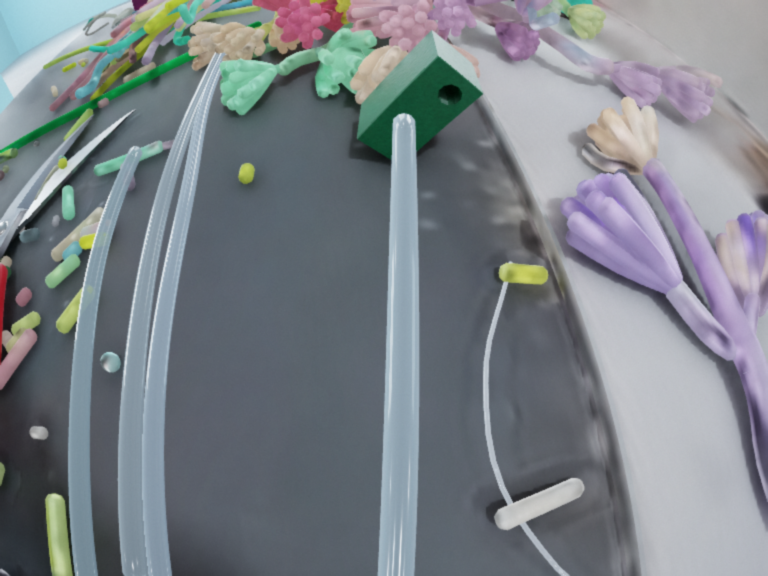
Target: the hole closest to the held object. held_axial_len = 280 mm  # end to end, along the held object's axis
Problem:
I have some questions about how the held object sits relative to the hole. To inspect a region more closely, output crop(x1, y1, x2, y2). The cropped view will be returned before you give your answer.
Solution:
crop(320, 40, 520, 240)
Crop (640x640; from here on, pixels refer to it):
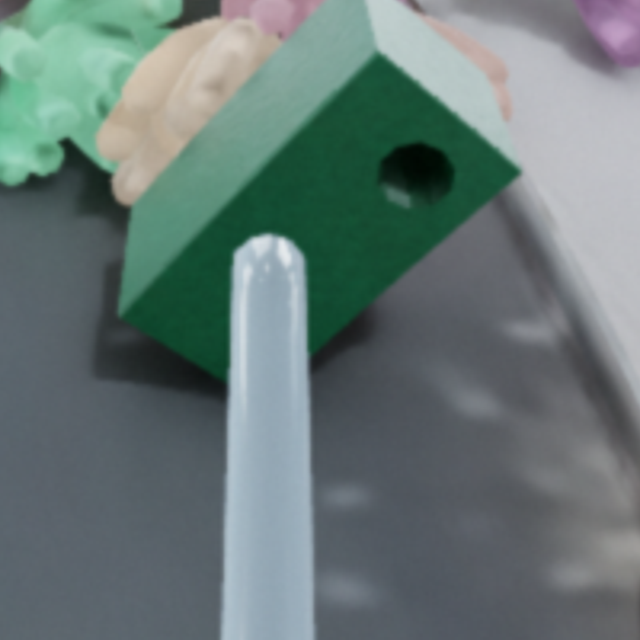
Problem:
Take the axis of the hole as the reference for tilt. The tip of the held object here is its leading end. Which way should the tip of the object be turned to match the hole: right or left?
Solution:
Left
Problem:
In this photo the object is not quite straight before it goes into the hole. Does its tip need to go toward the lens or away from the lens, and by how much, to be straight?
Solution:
Away from the lens, 6°
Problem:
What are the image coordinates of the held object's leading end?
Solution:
(268, 249)
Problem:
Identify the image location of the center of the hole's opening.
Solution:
(415, 176)
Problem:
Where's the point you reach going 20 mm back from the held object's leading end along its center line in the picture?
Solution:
(269, 393)
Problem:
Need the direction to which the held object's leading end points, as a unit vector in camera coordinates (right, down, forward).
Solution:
[0.03, -0.89, 0.45]
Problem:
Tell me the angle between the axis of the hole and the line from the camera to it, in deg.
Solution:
30
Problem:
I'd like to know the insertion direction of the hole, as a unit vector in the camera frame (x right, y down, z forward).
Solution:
[0.02, -0.84, 0.54]
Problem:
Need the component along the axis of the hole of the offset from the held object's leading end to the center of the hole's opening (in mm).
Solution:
13.1
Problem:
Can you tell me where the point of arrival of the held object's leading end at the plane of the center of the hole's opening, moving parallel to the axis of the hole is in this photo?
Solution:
(266, 183)
